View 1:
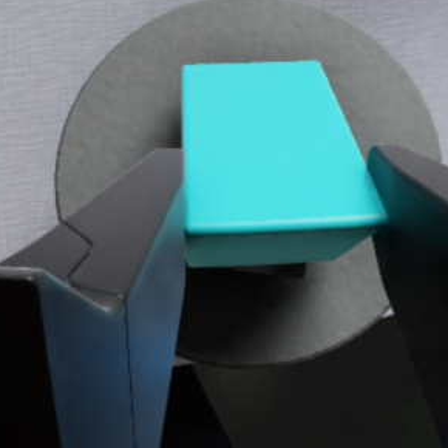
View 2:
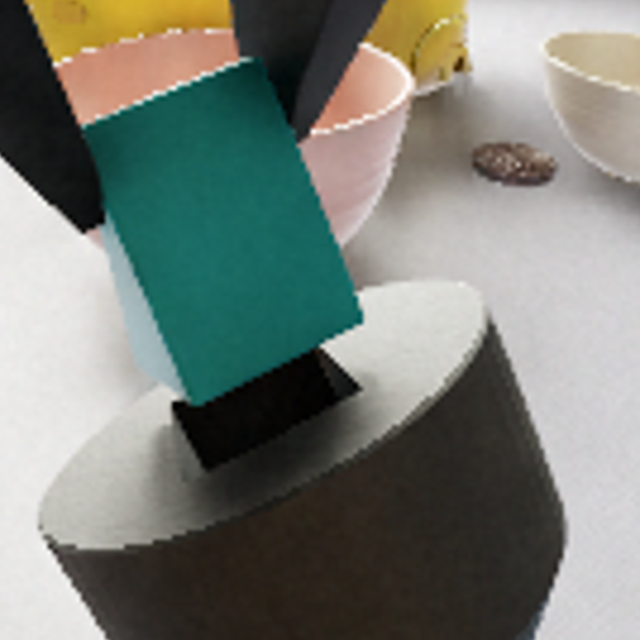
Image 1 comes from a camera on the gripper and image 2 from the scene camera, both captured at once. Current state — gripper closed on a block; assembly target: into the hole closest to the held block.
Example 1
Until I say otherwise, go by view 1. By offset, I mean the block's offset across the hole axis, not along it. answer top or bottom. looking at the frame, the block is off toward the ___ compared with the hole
bottom
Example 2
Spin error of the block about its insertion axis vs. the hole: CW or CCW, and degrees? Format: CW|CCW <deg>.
CCW 11.7
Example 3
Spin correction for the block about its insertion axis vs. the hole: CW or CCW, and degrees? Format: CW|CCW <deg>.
CW 11.7
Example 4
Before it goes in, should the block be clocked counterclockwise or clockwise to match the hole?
clockwise
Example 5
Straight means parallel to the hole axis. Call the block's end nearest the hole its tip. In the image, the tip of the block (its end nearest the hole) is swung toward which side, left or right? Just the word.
left
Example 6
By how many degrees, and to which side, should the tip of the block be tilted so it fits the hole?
4.8° to the right
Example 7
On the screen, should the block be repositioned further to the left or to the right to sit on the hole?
It should be repositioned further to the left.
